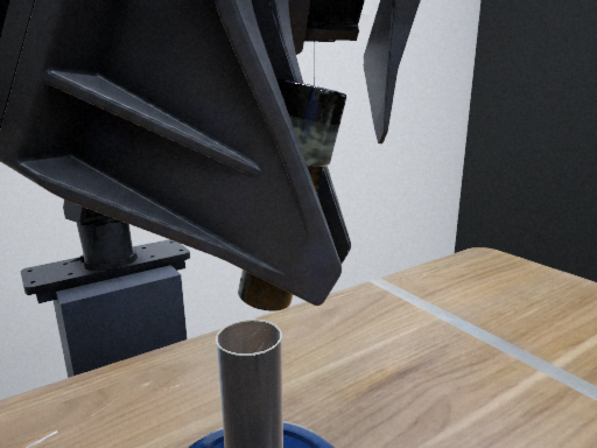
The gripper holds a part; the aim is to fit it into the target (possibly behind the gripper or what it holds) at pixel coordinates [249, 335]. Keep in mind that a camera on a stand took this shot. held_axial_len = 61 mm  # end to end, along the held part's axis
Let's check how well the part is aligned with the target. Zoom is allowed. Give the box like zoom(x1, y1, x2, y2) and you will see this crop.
zoom(160, 260, 320, 420)
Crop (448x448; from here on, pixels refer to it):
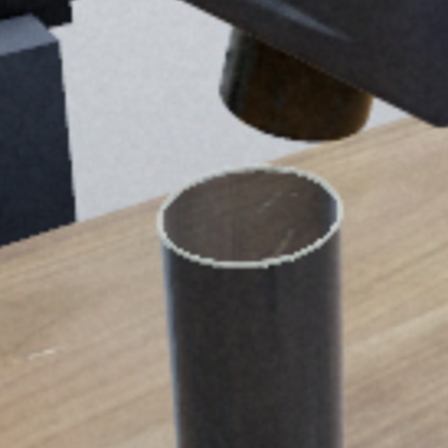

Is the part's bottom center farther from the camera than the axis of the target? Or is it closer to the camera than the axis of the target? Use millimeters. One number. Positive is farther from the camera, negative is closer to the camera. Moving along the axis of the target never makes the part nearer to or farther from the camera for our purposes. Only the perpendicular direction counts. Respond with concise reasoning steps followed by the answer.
Bottom at (293, 105), target at (250, 211)
Gap along the axis ≈ 9.5 mm
Pushed straight in, it lands at (296, 186)
Its miss has a component of 22.4 px farther from the camera
Scale that way ≈ 5.07 px/mm
Offset = 22.4 / 5.07 = 4.4 mm
=> 4.4

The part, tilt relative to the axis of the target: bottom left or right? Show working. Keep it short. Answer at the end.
Bottom at (293, 105)
10 mm back along its center line: (313, 18)
If it were straight, that would be at (290, 16)
The difference has a component of 22.2 px right
At about 9.87 px/mm, that's 22.2 / 9.87 = 2.2 mm
Its rear end leans asin(2.2 / 10) = 13° that way, so its bottom points left
=> left
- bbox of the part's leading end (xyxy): [218, 69, 368, 145]
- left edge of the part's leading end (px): (217, 94)
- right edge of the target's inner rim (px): (337, 205)
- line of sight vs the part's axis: 63°
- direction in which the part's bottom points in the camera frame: [-0.22, 0.93, 0.29]
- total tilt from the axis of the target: 13°
